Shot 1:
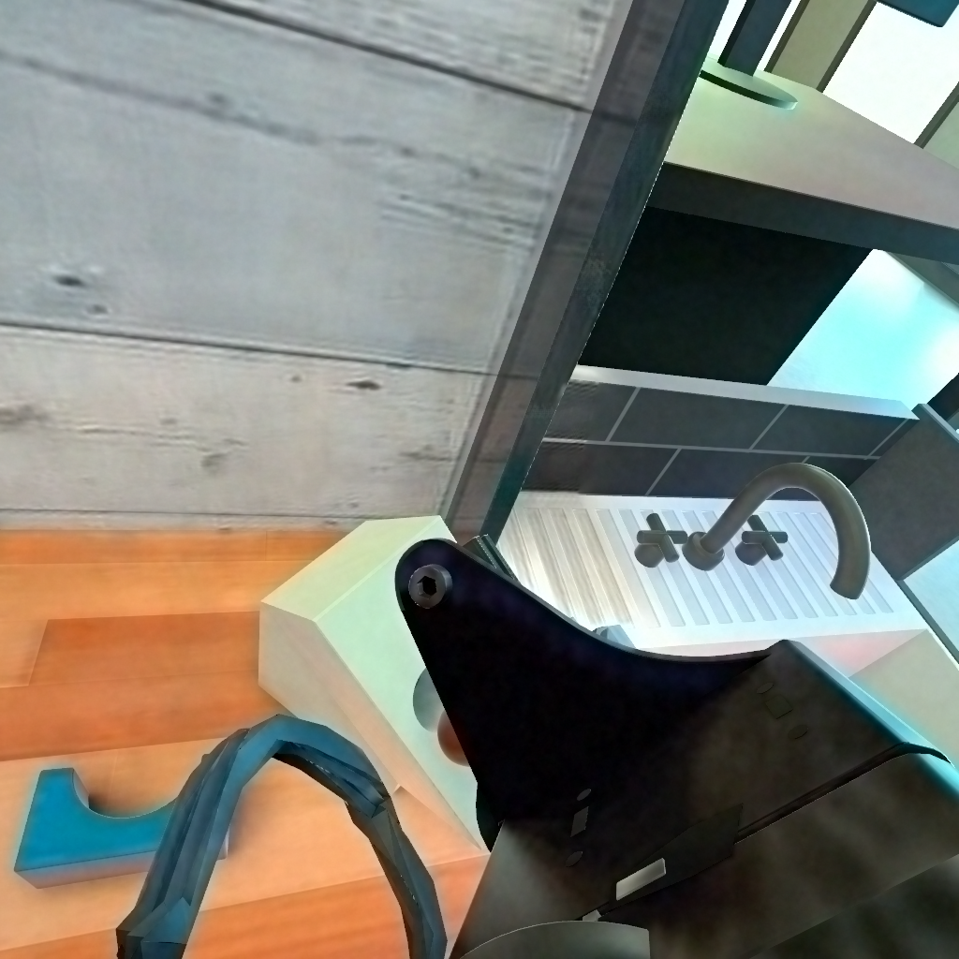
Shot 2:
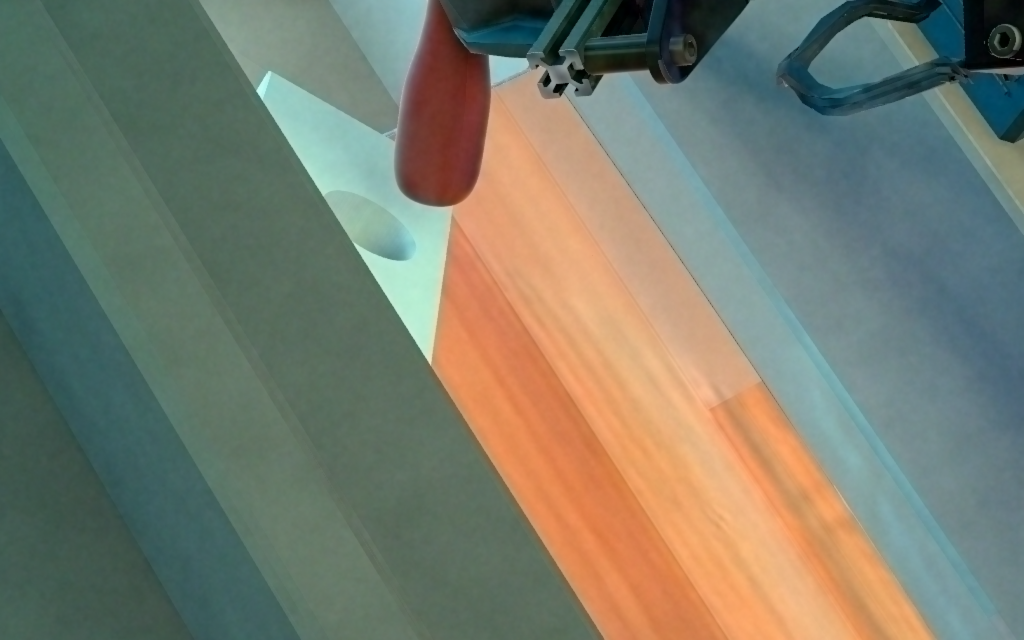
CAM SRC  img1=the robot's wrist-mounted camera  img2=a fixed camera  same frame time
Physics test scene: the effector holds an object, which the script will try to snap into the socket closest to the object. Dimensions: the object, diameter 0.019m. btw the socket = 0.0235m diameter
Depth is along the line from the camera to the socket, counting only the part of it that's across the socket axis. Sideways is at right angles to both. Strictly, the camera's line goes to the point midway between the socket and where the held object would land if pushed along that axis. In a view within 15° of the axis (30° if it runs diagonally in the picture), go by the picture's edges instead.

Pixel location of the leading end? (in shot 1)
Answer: (455, 732)
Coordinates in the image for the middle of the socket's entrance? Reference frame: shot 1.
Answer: (446, 694)
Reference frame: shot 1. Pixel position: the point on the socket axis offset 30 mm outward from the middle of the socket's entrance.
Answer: (501, 718)
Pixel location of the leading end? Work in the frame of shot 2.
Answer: (433, 190)
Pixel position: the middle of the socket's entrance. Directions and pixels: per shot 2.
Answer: (369, 225)
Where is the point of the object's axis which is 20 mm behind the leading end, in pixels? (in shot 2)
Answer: (444, 109)
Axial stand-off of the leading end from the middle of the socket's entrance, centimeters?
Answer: 1.31 cm
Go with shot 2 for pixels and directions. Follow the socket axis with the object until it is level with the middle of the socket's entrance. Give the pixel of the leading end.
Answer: (402, 236)
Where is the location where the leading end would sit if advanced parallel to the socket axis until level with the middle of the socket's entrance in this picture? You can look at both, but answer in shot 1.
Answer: (433, 721)
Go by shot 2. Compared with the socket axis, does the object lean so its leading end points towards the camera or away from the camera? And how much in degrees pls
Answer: 9 deg away
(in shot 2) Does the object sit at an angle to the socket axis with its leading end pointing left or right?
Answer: right
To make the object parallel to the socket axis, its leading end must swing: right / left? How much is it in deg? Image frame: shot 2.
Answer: 22 deg left
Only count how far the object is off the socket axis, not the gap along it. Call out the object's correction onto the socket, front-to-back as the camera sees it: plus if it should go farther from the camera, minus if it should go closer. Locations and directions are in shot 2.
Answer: -4.4 mm
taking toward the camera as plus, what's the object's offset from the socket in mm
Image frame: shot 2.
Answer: -4.4 mm
